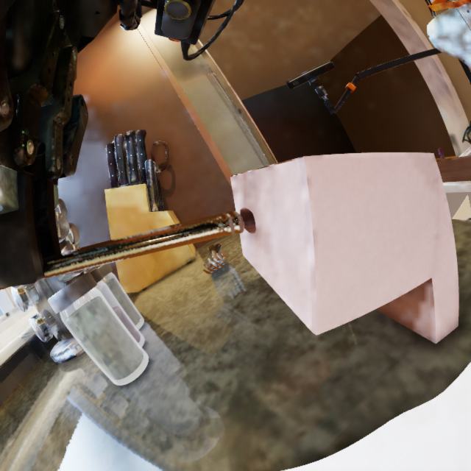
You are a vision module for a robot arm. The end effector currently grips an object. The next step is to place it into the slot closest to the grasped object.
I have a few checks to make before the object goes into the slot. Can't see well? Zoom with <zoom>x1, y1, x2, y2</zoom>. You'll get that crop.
<zoom>30, 60, 320, 350</zoom>
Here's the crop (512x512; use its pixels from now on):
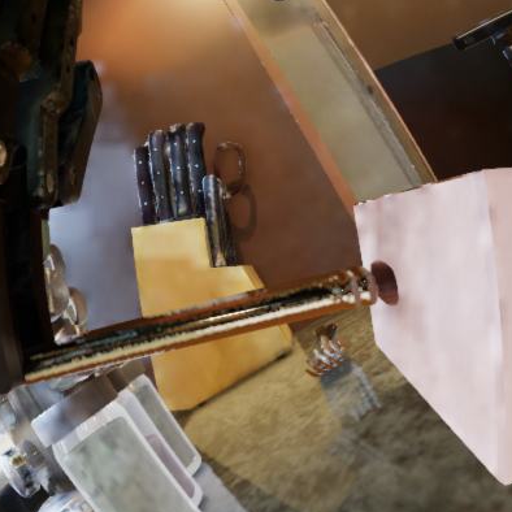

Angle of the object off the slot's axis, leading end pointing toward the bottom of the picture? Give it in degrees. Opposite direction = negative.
-1

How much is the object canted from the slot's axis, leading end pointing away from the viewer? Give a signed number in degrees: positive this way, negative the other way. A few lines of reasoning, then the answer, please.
Leading end at (367, 283)
50 mm back along its center line: (137, 338)
If it were straight, that would be at (145, 329)
The difference has a component of 11.0 px toward the viewer
At about 1.62 px/mm, that's 11.0 / 1.62 = 6.8 mm
Its rear end leans asin(6.8 / 50) = 8° that way, so its leading end points away from the viewer
Answer: 8
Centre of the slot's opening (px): (383, 282)
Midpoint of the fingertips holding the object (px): (2, 383)
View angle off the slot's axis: 77°
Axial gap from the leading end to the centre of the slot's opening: 3.4 mm
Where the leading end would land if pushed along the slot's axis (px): (382, 280)
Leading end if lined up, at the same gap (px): (367, 285)
